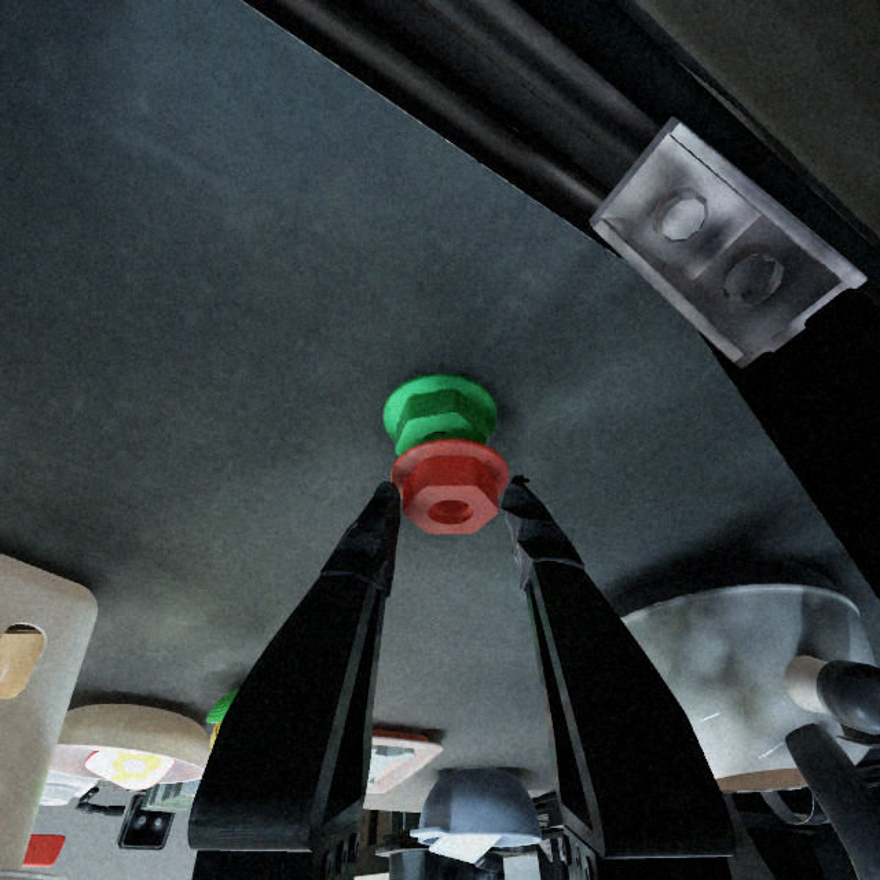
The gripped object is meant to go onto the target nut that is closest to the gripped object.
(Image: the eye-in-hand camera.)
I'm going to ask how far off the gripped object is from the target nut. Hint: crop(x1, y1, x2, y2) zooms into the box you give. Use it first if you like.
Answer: crop(350, 350, 560, 560)
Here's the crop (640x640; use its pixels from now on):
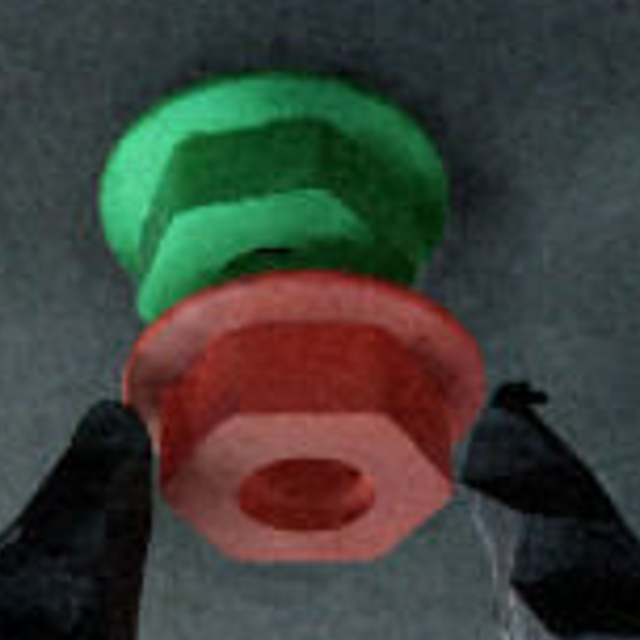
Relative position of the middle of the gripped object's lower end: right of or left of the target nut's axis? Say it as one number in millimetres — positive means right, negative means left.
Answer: +2
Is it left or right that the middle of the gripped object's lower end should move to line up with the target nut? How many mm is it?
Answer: 2 mm left
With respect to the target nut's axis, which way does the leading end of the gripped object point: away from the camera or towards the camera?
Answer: Towards
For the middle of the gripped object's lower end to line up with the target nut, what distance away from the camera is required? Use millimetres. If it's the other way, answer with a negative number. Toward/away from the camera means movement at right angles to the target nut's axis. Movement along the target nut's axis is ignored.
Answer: -9
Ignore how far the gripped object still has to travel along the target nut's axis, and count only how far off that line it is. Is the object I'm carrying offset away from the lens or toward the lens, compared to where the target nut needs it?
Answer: It's offset away from the lens.
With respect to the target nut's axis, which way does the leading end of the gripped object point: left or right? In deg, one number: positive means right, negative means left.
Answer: 0
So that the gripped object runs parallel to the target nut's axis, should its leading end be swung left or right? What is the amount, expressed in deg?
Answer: 0°
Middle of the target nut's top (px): (276, 294)
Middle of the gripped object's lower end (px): (303, 382)
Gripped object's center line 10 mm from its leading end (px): (306, 470)
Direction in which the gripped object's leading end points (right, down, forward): [-0.01, -0.75, 0.66]
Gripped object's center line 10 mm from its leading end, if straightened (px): (306, 466)
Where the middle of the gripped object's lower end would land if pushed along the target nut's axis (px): (303, 355)
